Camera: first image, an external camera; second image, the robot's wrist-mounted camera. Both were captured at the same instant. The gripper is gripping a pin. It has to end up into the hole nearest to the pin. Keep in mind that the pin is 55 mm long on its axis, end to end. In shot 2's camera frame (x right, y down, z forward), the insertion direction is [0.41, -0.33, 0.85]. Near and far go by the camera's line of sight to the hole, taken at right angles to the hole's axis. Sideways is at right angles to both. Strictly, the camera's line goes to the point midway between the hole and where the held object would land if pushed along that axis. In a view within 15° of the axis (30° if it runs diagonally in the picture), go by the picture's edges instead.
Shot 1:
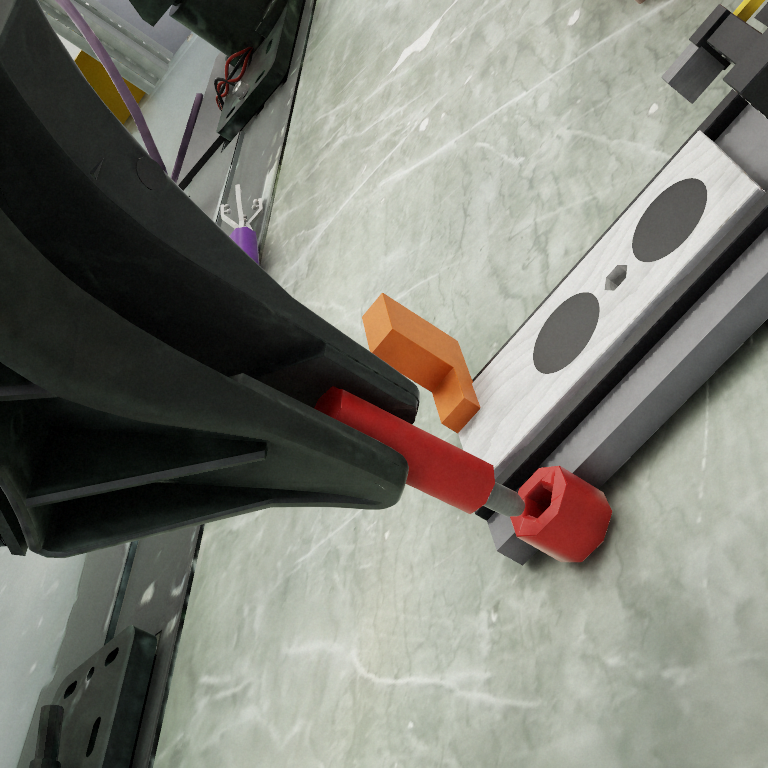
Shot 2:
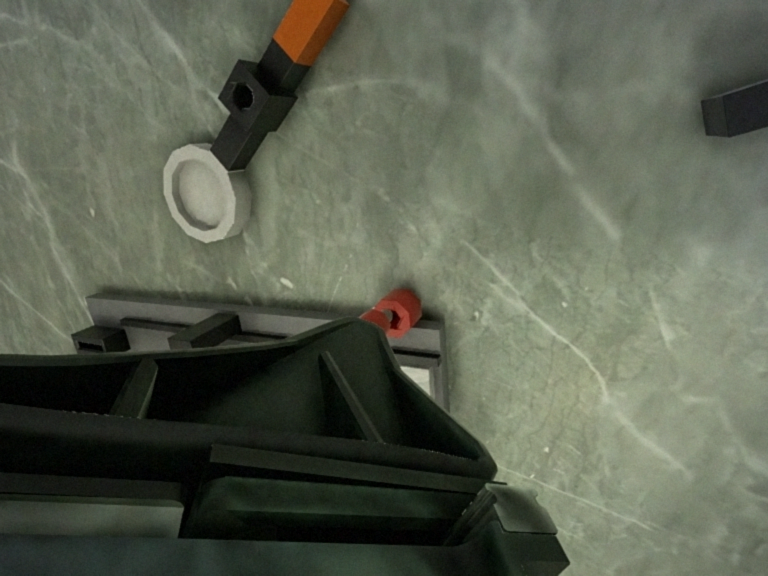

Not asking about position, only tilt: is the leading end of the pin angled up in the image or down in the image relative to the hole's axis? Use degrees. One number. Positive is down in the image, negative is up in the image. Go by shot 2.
+1

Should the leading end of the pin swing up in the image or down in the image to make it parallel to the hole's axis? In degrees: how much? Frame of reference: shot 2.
up, 1°

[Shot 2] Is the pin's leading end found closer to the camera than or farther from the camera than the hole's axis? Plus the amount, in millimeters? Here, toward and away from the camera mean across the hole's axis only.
closer, 4.6 mm

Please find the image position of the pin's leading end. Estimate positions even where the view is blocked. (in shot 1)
x=520, y=508

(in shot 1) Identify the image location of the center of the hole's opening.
x=537, y=500

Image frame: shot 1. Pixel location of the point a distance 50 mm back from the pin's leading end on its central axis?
x=343, y=422

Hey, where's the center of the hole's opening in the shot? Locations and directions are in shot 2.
x=390, y=319

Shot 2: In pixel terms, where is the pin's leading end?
x=388, y=313

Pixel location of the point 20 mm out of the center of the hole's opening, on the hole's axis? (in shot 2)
x=370, y=338

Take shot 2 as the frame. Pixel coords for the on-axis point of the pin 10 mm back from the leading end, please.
x=379, y=321

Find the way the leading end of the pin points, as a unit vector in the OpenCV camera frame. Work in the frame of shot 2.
[0.39, -0.26, 0.88]

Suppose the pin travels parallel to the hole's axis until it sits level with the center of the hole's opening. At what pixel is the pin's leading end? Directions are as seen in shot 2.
x=393, y=309

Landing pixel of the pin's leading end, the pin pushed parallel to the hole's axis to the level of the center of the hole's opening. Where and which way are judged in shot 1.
x=537, y=518

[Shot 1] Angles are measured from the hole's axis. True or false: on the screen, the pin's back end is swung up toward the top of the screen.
False

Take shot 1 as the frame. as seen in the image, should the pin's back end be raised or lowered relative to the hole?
it should be raised.

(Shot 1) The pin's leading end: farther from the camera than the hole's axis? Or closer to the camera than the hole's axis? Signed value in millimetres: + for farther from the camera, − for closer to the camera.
-3.7

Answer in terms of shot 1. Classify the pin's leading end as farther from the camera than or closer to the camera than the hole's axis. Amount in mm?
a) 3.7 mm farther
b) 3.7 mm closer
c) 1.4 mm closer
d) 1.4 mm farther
b

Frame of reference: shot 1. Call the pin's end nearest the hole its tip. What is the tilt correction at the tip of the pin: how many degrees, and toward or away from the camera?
3° toward the camera
